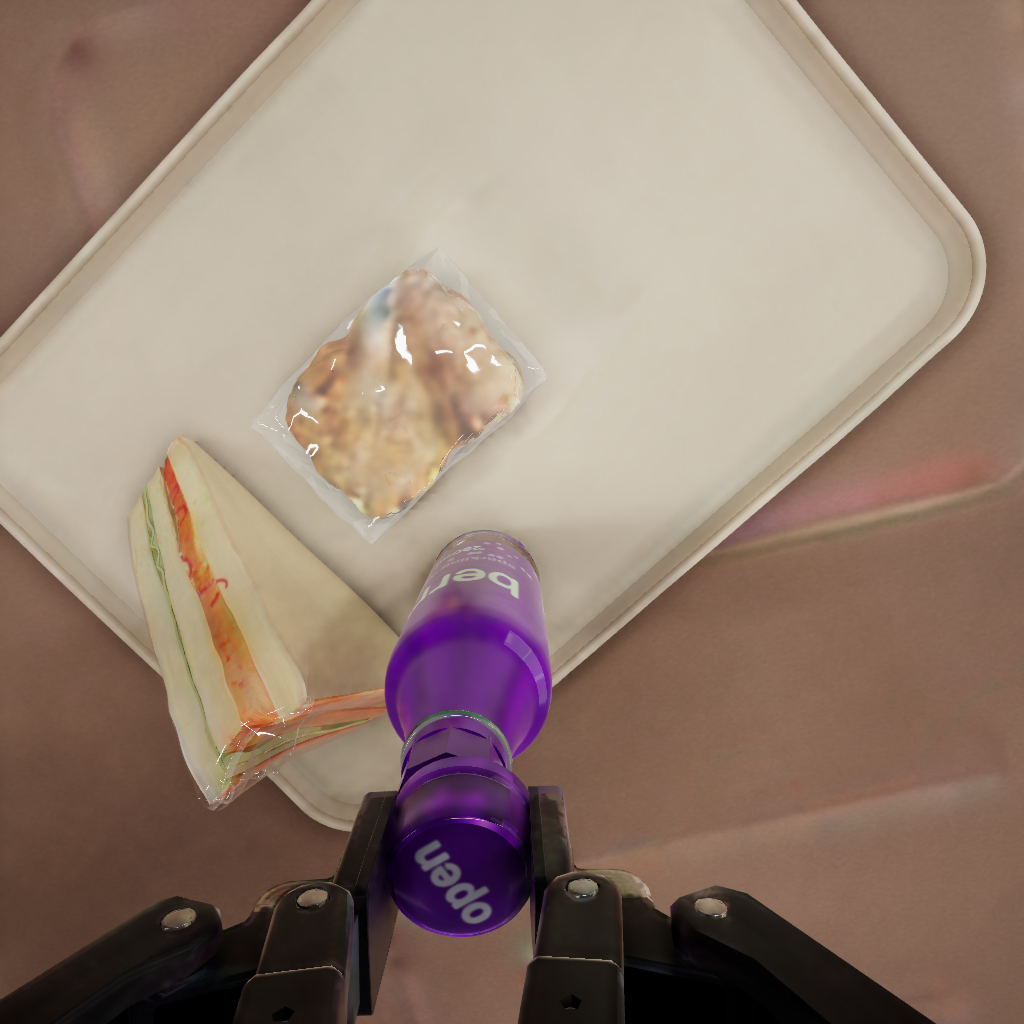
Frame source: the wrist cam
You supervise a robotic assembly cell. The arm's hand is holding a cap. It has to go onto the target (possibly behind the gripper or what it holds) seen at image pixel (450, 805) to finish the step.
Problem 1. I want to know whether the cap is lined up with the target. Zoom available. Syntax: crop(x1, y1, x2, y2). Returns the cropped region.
crop(300, 690, 580, 970)
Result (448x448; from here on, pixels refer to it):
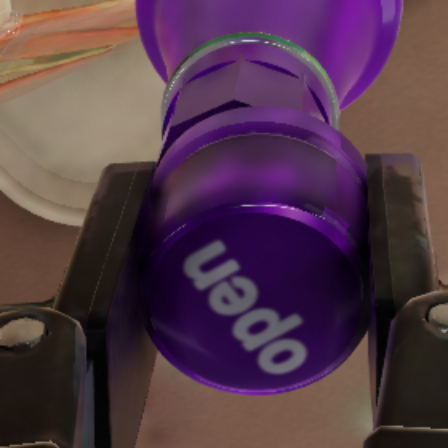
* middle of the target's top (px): (240, 185)
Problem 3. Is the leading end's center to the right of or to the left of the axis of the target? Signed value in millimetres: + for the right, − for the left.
3.4
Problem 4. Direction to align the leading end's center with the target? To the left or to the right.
left
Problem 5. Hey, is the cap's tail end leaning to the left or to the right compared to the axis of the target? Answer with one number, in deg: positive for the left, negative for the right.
-1
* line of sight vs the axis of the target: 31°
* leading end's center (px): (263, 205)
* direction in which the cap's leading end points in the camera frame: [-0.01, -0.26, 0.96]
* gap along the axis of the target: 4.0 mm
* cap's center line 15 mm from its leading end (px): (256, 289)
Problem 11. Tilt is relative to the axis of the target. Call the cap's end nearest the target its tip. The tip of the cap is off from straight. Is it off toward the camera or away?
toward
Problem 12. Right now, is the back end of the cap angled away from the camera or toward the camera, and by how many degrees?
Away from the camera, 6 degrees
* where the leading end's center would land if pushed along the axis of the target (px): (265, 188)
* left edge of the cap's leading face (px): (150, 192)
